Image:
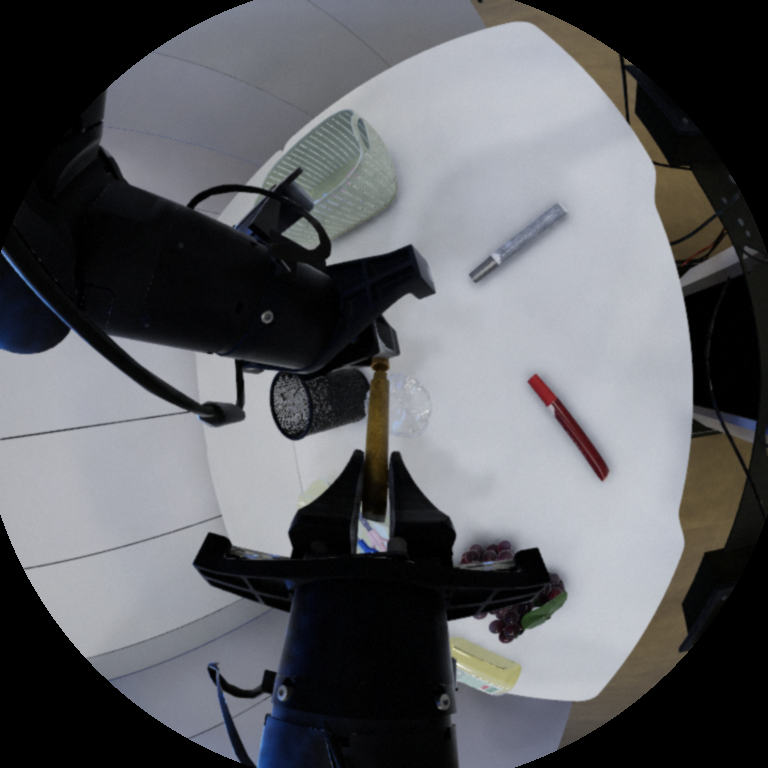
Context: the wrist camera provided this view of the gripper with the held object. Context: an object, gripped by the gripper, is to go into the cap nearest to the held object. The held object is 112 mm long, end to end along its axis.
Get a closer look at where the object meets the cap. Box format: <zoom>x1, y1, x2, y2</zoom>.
<zoom>340, 330, 440, 430</zoom>
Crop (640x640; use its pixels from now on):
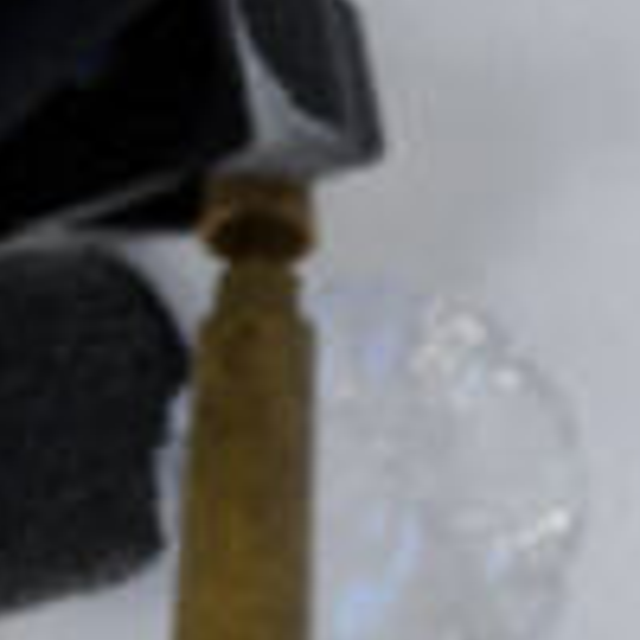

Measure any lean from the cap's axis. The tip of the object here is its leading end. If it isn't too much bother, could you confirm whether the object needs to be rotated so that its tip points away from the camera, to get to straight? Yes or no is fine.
No

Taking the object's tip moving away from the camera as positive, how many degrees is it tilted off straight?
10°

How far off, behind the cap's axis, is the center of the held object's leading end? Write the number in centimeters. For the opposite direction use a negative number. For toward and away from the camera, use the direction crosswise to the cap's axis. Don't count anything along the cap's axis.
-0.04

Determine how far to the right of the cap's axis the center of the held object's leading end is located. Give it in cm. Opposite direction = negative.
0.05
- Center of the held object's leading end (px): [260, 255]
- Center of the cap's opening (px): [257, 239]
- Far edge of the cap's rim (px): [256, 265]
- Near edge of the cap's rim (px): [258, 211]
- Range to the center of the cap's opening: 21.4 cm
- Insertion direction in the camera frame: [0.03, -0.87, 0.50]
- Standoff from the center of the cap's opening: 0.25 cm
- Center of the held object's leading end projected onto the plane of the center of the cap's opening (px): [261, 237]
